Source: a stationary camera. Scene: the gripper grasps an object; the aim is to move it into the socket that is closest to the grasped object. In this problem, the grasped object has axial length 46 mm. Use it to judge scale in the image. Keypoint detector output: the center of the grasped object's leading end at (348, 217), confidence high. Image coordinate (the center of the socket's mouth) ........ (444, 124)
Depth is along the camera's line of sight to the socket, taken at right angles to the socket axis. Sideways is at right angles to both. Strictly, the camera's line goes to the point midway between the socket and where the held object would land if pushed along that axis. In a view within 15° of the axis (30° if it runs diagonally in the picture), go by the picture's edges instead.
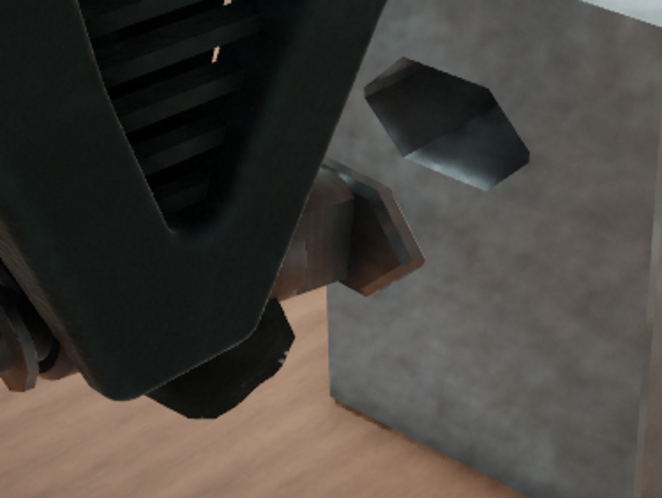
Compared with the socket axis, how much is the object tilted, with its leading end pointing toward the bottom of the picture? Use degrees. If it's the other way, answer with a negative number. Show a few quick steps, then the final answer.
Leading end at (348, 217)
30 mm back along its center line: (73, 304)
If it were straight, that would be at (94, 362)
The difference has a component of 61.4 px toward the top of the picture
At about 12.28 px/mm, that's 61.4 / 12.28 = 5.0 mm
Its rear end leans asin(5.0 / 30) = 10° that way, so its leading end points toward the bottom of the picture
Answer: 10
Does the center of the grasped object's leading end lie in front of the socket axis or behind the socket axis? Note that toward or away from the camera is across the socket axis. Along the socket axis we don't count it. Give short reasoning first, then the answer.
Leading end at (348, 217), socket at (444, 124)
Gap along the axis ≈ 20.9 mm
Pushed straight in, it lands at (486, 139)
Its miss has a component of 29.7 px toward the viewer
Scale that way ≈ 6.53 px/mm
Offset = 29.7 / 6.53 = 4.5 mm
Answer: In front
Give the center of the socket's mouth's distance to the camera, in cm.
18.0 cm
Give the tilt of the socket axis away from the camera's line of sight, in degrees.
47
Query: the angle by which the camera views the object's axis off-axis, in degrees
50
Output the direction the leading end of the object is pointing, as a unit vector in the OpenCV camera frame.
[0.59, -0.19, 0.78]
